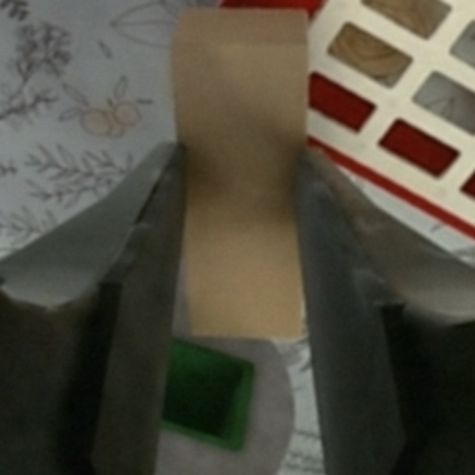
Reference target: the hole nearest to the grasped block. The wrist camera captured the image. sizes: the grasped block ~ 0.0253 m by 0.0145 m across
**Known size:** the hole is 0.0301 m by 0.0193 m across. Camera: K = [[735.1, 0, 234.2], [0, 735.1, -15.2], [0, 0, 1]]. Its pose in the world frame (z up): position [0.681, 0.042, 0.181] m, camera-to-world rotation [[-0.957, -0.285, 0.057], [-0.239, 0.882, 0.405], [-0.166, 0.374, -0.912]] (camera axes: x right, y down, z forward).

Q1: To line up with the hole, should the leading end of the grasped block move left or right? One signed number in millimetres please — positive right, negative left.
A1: -10.6

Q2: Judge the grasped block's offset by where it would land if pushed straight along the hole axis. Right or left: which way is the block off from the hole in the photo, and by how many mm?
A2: Right, 10.6 mm

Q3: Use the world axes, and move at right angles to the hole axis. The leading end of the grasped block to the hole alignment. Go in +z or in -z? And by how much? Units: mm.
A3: 10.6 mm +z

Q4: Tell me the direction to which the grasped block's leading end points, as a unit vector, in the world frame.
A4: [-0.26, 0.97, -0.04]

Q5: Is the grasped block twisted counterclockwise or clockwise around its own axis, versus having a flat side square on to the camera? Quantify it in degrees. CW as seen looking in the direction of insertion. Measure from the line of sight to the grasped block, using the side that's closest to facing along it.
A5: 4° clockwise

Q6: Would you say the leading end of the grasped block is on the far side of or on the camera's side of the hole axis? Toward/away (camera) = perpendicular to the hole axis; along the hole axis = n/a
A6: Far side

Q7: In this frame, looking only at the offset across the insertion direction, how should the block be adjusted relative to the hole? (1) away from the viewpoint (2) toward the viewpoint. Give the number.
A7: 2

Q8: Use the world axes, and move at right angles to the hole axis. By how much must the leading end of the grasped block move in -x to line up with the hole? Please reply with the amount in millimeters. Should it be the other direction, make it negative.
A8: -11.5

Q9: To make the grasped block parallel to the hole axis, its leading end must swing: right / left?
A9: Left

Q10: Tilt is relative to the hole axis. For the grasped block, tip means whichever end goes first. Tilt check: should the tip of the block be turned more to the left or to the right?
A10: left

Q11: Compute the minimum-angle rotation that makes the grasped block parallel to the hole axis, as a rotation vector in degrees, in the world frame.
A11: [2, 0, -15]

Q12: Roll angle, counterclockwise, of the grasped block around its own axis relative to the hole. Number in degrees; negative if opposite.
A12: 5

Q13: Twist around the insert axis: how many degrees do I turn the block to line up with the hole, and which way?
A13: 5°, clockwise
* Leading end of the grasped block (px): (246, 312)
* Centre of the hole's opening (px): (174, 381)
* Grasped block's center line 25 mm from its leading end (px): (245, 228)
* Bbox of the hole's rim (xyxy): [97, 327, 244, 442]
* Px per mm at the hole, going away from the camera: 3.9
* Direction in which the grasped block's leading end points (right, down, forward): [0.02, 0.91, 0.42]
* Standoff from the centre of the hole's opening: 15.6 mm
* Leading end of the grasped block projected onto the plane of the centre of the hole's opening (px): (230, 358)
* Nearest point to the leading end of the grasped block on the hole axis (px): (189, 334)
